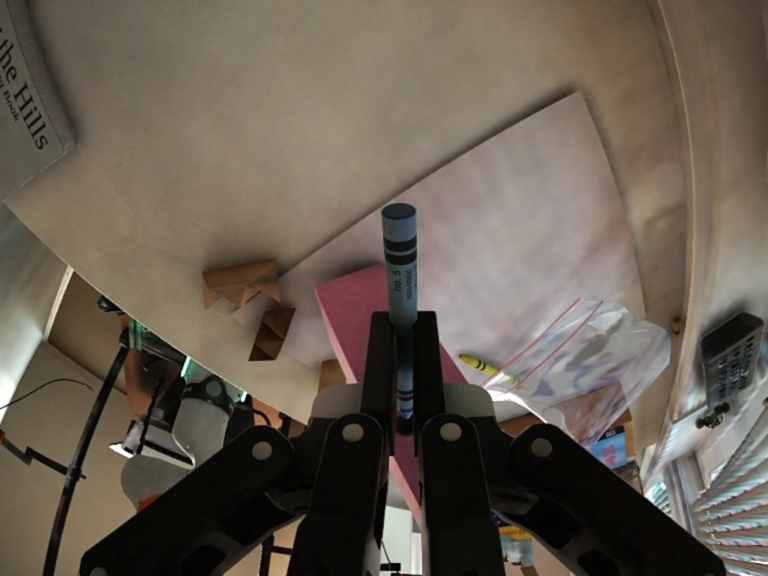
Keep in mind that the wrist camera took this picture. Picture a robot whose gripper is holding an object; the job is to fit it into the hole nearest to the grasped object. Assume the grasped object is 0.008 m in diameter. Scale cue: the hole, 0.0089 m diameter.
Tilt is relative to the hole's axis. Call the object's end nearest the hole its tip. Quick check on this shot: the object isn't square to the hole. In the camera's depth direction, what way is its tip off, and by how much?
Toward the camera, 5°
